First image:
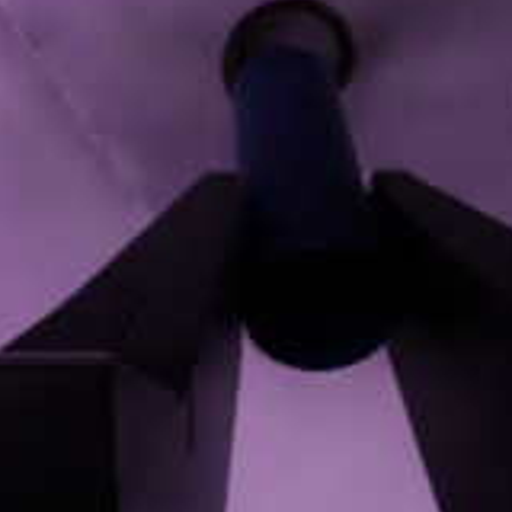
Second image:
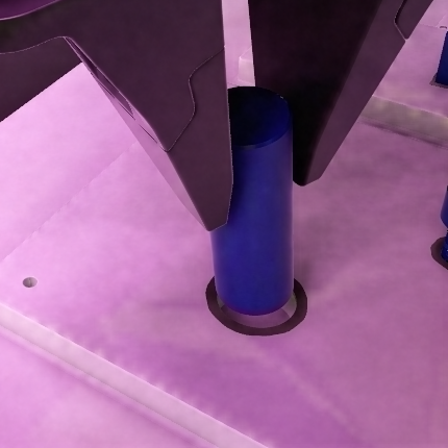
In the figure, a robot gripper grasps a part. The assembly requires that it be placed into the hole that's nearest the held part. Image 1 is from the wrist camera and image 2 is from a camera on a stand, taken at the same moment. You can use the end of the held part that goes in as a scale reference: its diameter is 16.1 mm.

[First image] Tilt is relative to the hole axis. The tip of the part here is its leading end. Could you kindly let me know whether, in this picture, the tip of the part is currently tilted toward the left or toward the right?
The tip is tilted toward the right.
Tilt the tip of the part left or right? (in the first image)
Left
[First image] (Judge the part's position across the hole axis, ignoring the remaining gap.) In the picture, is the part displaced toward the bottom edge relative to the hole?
Yes
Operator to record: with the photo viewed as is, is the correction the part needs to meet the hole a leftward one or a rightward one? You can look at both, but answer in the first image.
Rightward
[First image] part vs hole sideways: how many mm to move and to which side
2.5 mm, right
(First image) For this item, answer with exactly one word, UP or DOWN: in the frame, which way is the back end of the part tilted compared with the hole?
DOWN
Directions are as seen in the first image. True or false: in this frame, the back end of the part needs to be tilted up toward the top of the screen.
True
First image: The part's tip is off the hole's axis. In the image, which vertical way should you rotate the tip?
Down
